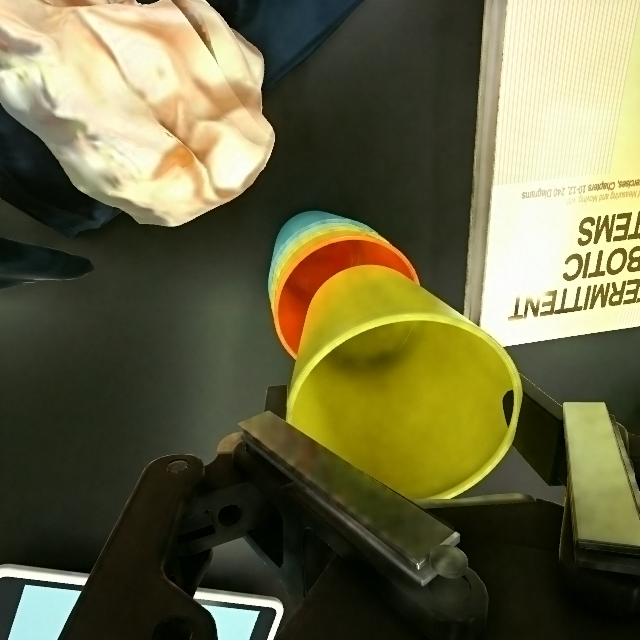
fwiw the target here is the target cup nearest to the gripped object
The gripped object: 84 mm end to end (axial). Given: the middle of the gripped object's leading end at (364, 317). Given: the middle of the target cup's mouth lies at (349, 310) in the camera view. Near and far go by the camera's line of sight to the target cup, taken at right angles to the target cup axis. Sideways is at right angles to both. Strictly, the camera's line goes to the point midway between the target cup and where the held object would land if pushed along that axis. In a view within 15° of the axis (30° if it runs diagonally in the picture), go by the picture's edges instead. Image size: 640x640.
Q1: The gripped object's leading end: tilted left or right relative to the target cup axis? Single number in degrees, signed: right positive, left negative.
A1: 5
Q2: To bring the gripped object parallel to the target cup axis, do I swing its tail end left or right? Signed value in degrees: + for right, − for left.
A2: 5
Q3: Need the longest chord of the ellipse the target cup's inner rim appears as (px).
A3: 143 px
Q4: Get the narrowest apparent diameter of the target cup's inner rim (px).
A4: 127 px
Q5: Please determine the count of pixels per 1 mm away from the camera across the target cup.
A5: 1.7
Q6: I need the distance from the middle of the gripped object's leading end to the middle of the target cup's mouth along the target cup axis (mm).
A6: 13.5 mm
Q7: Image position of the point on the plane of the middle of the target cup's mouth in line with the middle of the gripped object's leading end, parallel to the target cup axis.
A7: (357, 307)
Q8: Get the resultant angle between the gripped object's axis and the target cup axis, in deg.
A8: 6°
